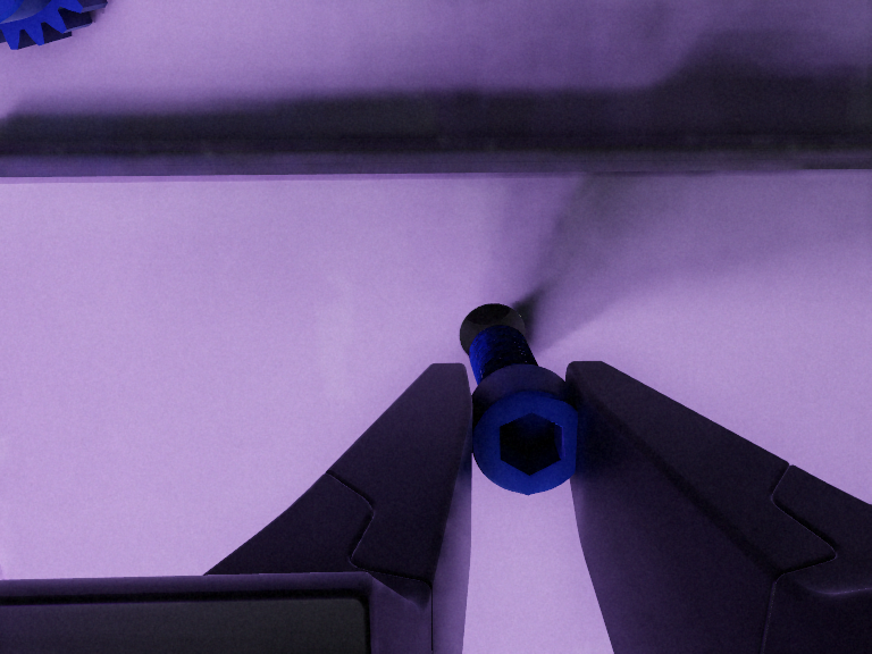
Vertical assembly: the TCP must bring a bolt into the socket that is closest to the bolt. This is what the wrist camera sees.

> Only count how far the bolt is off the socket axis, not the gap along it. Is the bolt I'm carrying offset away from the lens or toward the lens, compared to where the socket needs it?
It's offset away from the lens.

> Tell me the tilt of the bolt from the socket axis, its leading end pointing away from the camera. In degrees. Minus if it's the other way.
+4

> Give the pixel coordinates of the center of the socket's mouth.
(492, 334)

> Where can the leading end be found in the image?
(498, 351)

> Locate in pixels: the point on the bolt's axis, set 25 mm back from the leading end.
(517, 431)

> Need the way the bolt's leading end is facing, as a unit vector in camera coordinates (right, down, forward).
[-0.02, -0.33, 0.94]

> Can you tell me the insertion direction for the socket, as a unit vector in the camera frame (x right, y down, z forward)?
[-0.03, -0.39, 0.92]

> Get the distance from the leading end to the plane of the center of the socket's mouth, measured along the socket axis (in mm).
1.2 mm

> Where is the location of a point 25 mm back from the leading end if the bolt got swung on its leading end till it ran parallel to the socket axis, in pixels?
(518, 444)

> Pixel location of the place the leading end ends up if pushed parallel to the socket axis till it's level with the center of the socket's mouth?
(497, 348)
